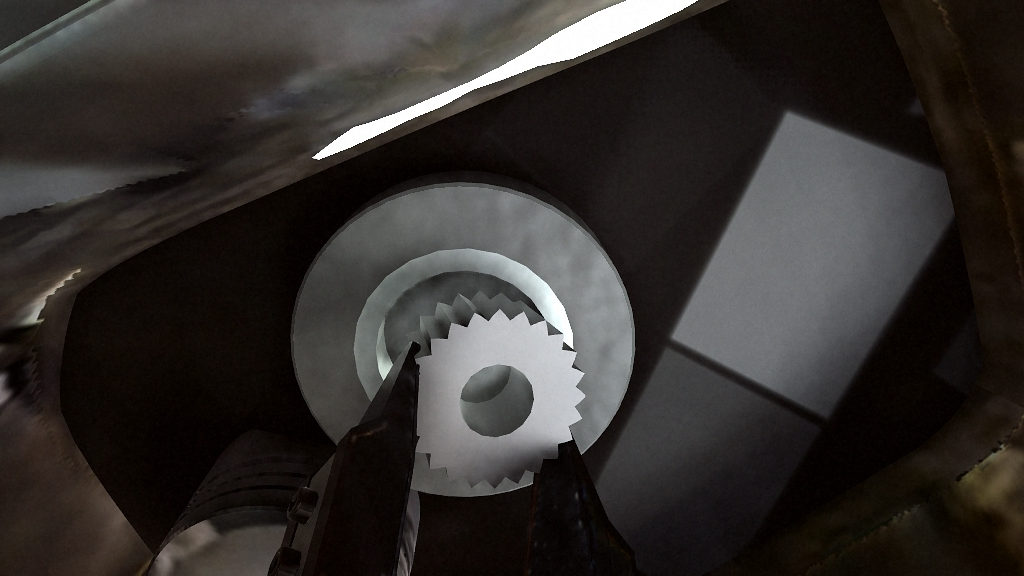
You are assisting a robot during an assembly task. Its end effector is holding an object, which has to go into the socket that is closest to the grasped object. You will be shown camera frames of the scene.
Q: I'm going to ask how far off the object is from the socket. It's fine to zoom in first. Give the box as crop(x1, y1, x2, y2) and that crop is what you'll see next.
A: crop(250, 100, 640, 490)
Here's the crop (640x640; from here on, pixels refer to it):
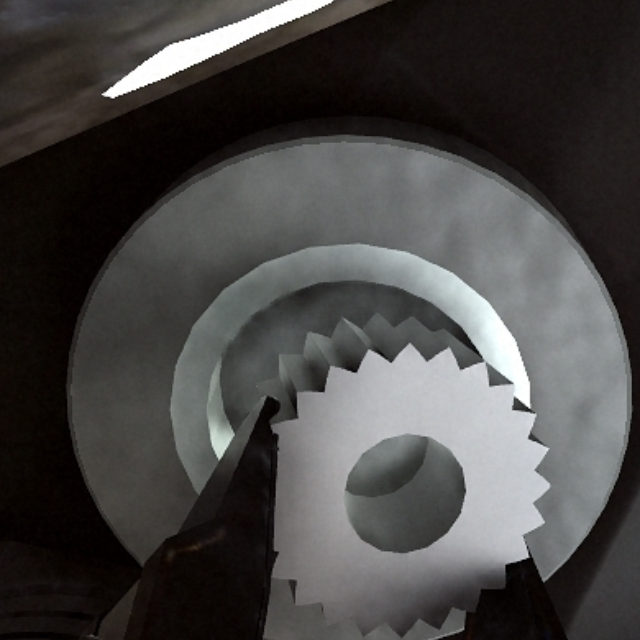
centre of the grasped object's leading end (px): (374, 445)
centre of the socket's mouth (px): (352, 417)
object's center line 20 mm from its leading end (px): (404, 492)
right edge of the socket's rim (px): (495, 425)
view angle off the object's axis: 21°
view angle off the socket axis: 25°
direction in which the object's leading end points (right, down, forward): [-0.24, -0.18, 0.95]
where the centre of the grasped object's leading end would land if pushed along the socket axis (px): (375, 424)
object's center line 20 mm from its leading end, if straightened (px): (371, 515)

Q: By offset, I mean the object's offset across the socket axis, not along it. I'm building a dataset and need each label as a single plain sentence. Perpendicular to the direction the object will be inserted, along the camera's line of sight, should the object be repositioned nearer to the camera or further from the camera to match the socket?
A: It should be repositioned nearer to the camera.

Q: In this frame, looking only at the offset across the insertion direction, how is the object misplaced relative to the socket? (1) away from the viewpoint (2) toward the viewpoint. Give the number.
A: 1

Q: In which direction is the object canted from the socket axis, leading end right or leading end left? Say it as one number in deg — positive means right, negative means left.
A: -11

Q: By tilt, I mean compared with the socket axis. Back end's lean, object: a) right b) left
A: a

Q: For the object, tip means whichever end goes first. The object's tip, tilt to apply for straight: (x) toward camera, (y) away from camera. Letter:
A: x

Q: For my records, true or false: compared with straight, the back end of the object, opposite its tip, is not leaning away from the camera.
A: True
